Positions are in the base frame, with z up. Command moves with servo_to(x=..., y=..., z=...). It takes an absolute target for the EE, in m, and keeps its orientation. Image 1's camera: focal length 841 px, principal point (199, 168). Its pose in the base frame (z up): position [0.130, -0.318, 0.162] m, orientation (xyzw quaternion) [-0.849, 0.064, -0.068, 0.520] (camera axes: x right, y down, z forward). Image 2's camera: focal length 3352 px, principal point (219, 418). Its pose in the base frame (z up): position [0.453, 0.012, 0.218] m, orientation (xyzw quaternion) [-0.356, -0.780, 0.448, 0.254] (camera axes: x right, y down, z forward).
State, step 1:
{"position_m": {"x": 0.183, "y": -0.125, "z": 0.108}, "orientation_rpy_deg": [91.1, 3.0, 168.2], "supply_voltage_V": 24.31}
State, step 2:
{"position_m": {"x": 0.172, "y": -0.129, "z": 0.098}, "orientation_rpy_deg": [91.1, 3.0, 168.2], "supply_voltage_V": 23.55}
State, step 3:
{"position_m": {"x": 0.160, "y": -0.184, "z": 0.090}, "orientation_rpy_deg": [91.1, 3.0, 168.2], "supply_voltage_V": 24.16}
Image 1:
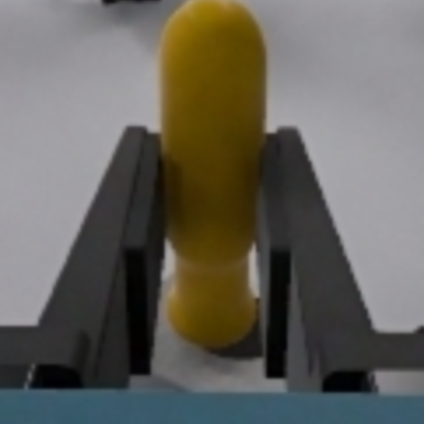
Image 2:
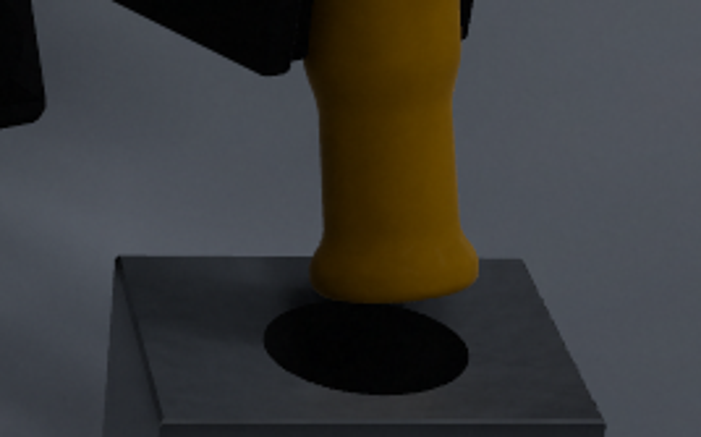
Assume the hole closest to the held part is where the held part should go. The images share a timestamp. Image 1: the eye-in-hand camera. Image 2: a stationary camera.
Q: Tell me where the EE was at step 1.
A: {"x": 0.183, "y": -0.125, "z": 0.108}
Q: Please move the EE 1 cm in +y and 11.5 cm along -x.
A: servo_to(x=0.045, y=-0.174, z=0.090)
